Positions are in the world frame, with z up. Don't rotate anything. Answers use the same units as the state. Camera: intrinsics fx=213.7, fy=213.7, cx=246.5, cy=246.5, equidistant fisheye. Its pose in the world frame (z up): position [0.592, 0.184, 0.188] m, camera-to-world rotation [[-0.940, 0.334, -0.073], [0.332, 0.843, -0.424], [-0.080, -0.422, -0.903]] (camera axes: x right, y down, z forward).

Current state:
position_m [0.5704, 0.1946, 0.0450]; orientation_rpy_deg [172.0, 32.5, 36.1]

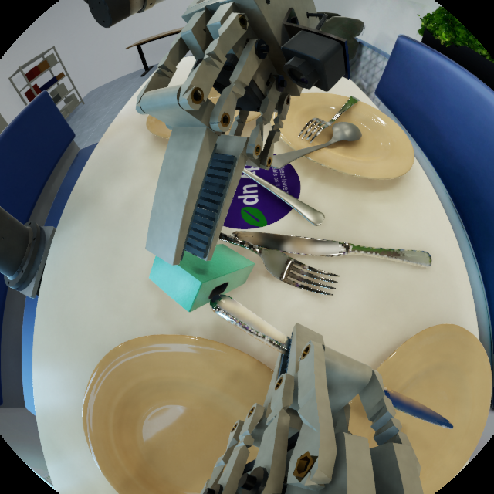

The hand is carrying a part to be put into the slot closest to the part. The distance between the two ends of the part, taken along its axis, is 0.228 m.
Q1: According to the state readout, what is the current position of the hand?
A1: [0.5704, 0.1946, 0.0450]
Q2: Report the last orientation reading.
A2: [172.0, 32.5, 36.1]
